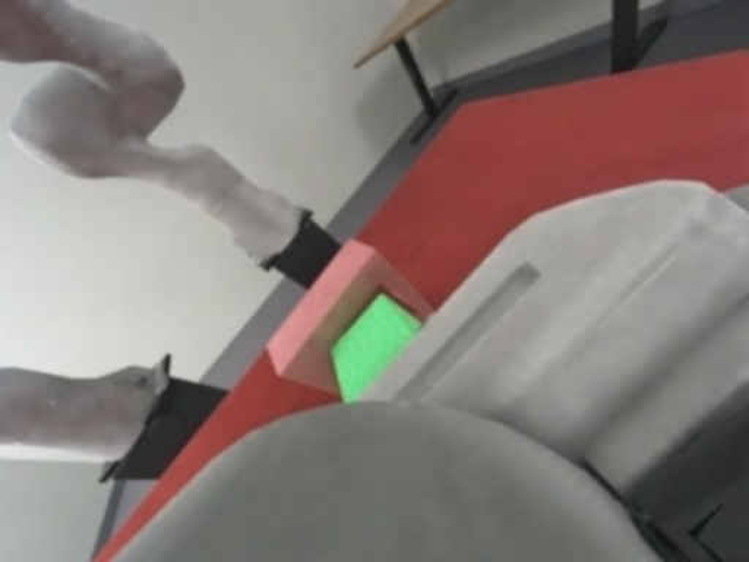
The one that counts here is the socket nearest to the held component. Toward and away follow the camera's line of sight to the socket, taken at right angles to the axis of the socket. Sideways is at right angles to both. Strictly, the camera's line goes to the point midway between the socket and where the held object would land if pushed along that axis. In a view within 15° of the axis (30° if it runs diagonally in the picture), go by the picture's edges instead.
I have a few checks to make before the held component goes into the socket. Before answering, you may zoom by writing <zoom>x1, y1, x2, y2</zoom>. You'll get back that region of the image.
<zoom>290, 240, 460, 410</zoom>
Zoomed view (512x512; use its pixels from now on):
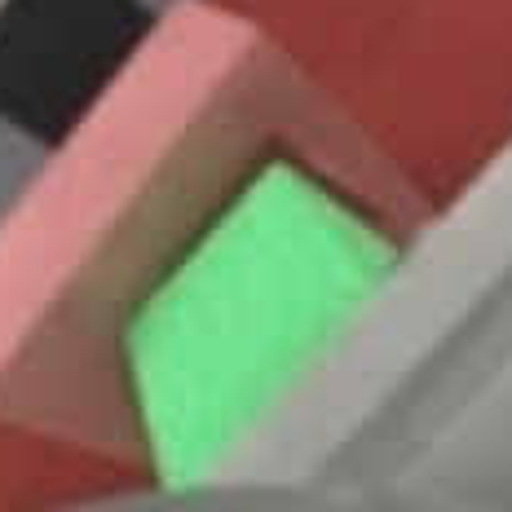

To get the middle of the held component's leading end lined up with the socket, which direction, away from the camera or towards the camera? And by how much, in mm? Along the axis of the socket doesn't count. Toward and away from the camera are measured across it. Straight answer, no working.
Away, 1.6 mm

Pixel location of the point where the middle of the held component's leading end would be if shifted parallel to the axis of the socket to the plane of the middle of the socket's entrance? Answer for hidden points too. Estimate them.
(254, 276)

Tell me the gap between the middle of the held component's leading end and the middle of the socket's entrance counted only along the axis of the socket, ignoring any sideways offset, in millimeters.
10.8 mm

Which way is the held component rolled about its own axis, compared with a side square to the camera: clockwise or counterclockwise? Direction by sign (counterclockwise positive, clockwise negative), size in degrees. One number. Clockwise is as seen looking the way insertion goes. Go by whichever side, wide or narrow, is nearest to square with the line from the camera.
21

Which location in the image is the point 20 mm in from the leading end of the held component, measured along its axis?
(305, 345)

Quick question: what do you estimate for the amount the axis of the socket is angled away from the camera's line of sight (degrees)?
47 degrees

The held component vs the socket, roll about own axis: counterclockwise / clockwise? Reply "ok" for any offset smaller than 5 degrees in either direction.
ok

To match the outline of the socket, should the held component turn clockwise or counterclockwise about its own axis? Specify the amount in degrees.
Clockwise, 2 degrees

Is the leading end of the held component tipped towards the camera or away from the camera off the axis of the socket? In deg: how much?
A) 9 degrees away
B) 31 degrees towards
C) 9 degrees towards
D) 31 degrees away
A

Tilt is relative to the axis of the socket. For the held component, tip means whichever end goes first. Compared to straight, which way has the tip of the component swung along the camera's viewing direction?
Away from the camera

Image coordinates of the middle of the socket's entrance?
(279, 253)

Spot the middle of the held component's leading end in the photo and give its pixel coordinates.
(277, 296)

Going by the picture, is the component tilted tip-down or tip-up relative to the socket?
tip-up

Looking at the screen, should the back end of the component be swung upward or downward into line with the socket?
upward
